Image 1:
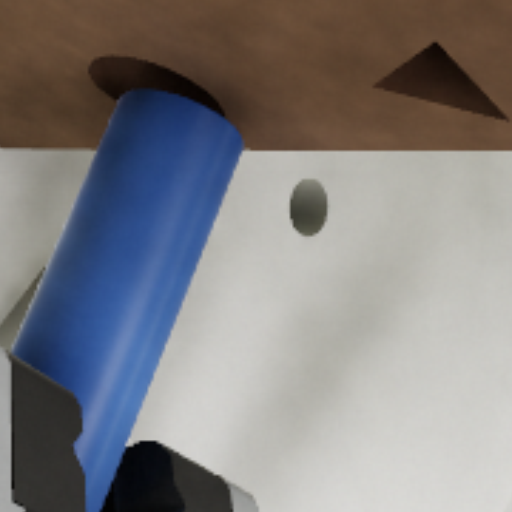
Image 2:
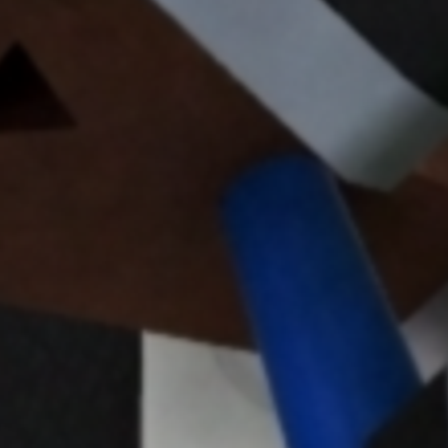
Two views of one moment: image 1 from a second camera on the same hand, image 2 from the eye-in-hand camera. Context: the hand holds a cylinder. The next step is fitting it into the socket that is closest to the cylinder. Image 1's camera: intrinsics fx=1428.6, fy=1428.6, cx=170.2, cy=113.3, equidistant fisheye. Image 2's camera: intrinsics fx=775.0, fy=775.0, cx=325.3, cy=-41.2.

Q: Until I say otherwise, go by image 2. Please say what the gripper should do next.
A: Move the cylinder 3.9 mm further from the camera. Then push it straight in.
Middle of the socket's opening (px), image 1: (156,94)
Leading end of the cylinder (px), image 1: (182,118)
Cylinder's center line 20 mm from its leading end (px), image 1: (114,284)
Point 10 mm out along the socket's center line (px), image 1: (121,174)
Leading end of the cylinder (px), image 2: (276,194)
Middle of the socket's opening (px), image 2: (278,201)
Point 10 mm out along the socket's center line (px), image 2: (303,266)
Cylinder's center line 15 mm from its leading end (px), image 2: (315,299)
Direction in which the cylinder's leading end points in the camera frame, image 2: [-0.33, -0.53, 0.78]
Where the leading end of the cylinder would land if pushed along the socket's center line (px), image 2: (272,183)
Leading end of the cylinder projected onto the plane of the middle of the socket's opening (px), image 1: (188,104)
